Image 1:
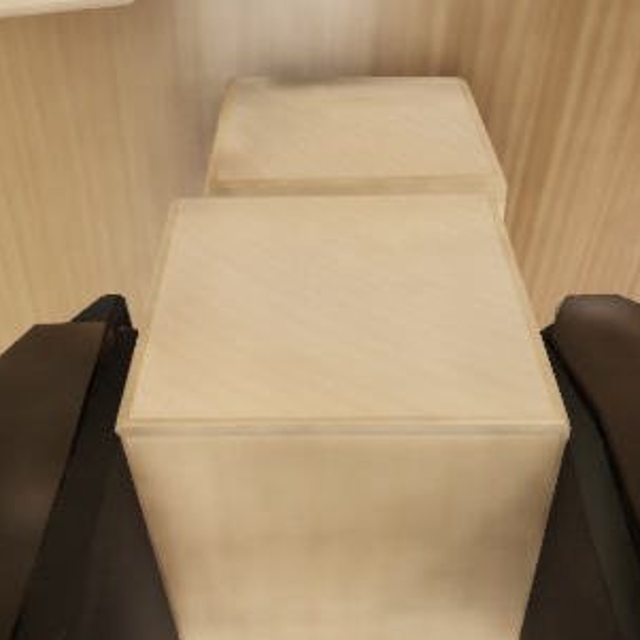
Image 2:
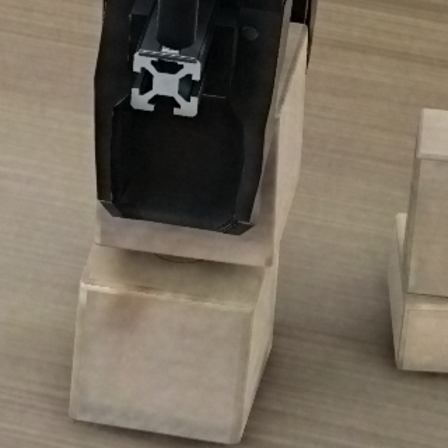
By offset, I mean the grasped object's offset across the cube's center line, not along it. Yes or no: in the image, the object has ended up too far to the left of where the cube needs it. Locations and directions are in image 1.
Yes

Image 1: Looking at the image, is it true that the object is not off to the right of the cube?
Yes

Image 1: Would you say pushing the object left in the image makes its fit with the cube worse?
Yes

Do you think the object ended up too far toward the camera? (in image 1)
Yes

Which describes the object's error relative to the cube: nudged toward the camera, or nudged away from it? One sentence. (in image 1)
It's nudged toward the camera.

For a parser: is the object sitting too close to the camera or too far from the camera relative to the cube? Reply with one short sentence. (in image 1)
It is too close to the camera.
